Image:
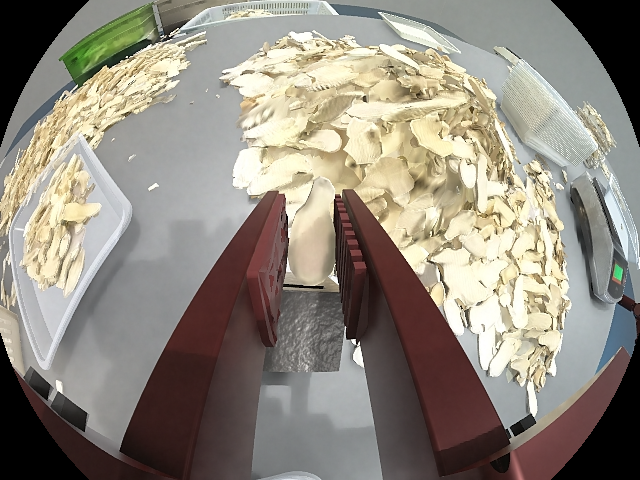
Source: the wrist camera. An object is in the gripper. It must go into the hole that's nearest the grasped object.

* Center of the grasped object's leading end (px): (310,284)
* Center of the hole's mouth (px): (299,286)
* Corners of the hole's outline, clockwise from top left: (273,283), (323,285), (326,289), (273,286)
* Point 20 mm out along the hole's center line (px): (304,230)
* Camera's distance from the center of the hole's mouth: 8.3 cm
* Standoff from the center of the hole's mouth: 2.2 mm
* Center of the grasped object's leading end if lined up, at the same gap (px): (300,280)
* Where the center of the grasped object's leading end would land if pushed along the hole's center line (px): (309,290)

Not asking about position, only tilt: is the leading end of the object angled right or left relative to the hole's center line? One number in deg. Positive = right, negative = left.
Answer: -1

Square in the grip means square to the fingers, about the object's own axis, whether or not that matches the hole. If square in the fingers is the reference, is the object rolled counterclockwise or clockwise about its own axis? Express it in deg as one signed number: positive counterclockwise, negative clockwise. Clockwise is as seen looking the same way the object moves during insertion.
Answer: 7

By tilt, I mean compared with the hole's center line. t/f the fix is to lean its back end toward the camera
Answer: false

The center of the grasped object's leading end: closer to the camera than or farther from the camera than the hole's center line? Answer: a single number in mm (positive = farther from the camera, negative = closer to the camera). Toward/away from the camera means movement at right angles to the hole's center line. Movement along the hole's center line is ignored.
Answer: -5.8

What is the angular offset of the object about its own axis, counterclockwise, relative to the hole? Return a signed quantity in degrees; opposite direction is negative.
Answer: 0
